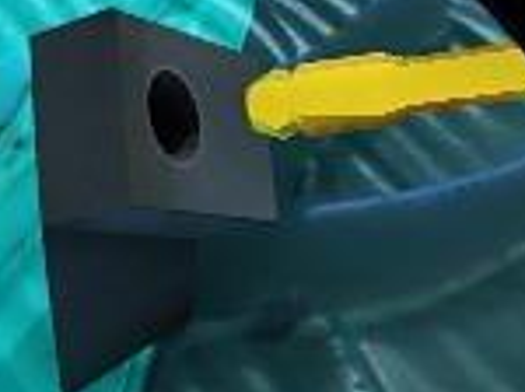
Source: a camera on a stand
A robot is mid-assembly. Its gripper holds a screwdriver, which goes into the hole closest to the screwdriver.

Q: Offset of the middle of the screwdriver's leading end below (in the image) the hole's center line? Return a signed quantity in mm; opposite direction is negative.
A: 1.5
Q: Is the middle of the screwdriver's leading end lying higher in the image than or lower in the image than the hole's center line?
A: Lower
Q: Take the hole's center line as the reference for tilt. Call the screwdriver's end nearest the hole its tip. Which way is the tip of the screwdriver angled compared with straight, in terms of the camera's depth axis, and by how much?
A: Toward the camera, 12°
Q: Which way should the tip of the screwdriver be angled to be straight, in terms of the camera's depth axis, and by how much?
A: Away from the camera, 12°
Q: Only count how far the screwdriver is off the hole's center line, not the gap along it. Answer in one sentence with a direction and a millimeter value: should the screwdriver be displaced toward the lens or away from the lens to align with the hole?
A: It should be displaced 4.4 mm toward the lens.
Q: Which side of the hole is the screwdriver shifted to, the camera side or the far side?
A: The far side, 4.4 mm.
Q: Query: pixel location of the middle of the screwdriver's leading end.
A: [253, 107]
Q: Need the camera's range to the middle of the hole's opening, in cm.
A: 14.7 cm
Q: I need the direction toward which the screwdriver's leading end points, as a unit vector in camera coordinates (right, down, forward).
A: [-0.96, 0.14, 0.23]
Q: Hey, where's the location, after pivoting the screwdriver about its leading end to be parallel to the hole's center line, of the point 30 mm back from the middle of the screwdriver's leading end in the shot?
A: [460, 53]
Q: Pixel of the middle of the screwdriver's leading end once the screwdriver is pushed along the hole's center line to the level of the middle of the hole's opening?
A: [194, 122]
